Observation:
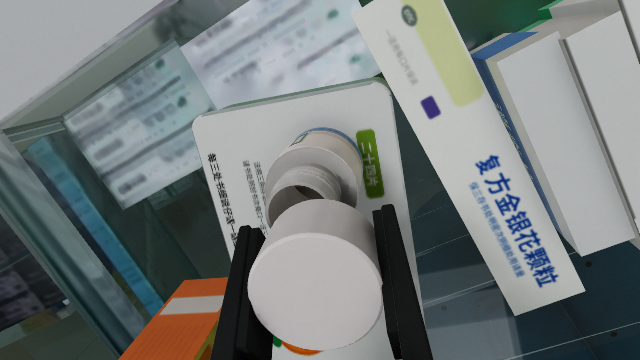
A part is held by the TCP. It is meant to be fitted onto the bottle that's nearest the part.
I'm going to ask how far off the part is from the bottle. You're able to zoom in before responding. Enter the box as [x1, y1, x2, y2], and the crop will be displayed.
[220, 110, 460, 350]
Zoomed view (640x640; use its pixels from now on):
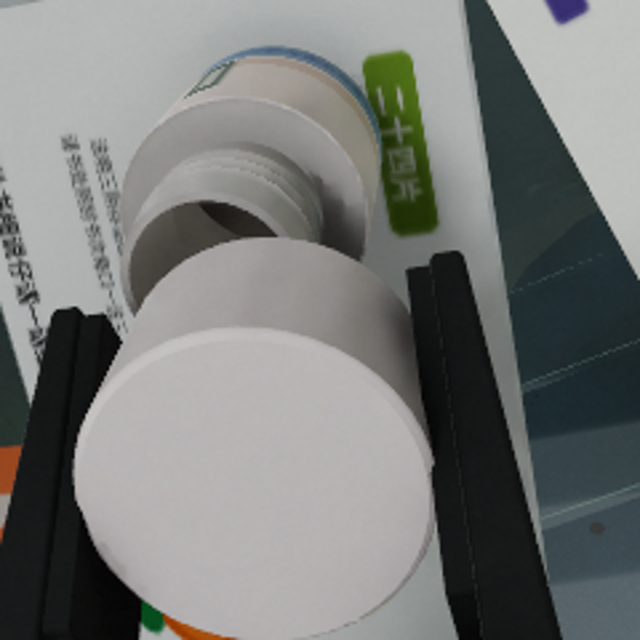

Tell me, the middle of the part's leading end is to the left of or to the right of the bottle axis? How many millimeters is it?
right, 12.8 mm

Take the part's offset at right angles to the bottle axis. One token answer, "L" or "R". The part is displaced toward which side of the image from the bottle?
R

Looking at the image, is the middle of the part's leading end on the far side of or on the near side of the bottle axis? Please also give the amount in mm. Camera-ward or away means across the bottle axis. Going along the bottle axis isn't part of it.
far side, 5.9 mm

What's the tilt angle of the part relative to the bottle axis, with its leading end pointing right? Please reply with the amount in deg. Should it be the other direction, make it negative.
-3

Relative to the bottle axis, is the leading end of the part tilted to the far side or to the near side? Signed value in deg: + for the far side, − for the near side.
1

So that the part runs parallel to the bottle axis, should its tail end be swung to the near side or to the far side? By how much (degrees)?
far side, 1°

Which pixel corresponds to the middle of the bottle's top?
[211, 280]

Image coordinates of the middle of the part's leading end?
[275, 378]

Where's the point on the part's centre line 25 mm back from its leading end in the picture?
[253, 489]

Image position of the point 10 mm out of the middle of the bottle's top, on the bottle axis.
[195, 312]

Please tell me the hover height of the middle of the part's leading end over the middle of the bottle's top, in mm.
8.0 mm

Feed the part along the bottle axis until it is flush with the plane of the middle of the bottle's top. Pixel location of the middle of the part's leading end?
[283, 349]
